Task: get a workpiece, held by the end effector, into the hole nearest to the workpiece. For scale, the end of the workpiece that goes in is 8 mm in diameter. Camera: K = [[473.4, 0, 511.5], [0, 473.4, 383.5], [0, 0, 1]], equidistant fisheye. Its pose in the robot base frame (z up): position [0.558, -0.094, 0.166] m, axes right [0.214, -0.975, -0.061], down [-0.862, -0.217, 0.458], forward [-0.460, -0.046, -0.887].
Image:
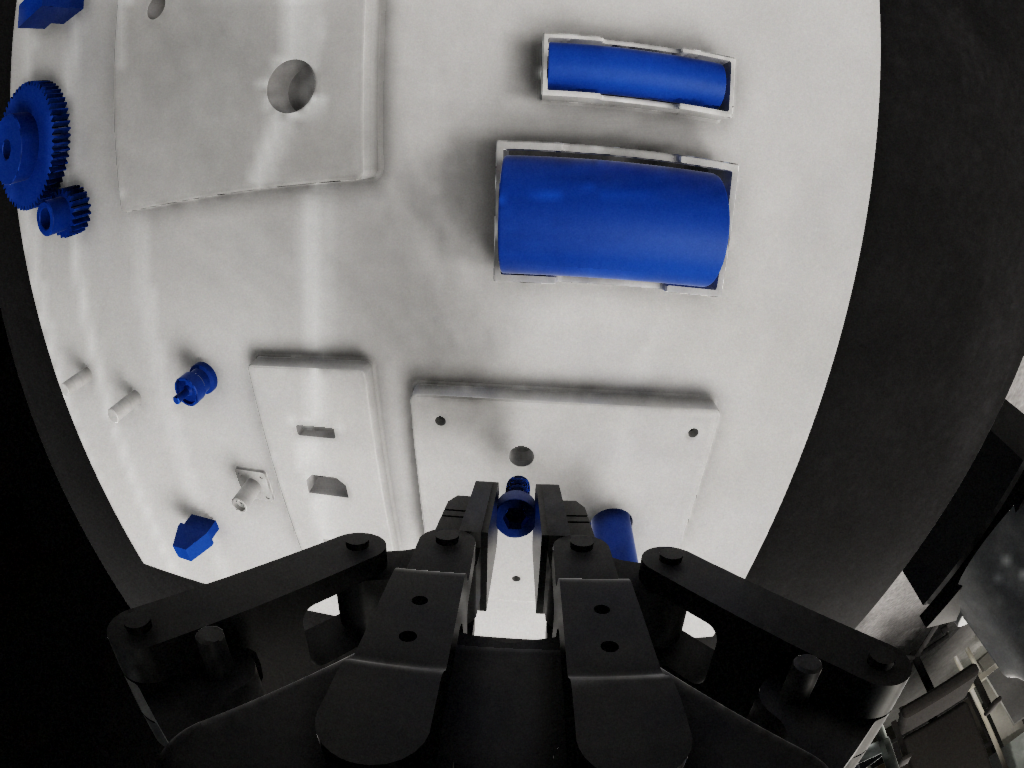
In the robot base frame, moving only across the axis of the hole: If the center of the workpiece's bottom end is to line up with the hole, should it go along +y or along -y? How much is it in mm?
0 mm
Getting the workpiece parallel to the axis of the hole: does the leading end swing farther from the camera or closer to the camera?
Closer
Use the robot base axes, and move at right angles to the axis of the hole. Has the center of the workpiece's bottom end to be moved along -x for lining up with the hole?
No
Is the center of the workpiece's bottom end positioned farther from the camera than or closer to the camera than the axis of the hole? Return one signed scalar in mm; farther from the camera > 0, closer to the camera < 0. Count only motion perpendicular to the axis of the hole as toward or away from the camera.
4
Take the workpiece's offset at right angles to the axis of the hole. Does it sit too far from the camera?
Yes.
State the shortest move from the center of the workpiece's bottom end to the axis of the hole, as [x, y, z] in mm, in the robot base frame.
[4.3, 0.4, 0.0]
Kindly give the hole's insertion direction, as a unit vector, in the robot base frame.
[0.00, 0.00, -1.00]
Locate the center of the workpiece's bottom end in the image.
(518, 486)
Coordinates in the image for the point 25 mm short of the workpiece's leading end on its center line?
(515, 514)
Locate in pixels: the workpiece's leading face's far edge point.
(517, 497)
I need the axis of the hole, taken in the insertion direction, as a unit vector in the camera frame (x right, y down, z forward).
[0.06, -0.46, 0.89]
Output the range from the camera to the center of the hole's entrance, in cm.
17.2 cm
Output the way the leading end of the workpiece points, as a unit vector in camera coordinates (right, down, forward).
[0.04, -0.13, 0.99]
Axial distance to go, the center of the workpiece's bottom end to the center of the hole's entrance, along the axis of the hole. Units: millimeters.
12 mm
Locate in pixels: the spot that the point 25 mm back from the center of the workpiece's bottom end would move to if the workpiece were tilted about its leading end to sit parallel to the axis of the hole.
(514, 537)
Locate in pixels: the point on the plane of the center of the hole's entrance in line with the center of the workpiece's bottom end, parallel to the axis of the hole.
(519, 465)
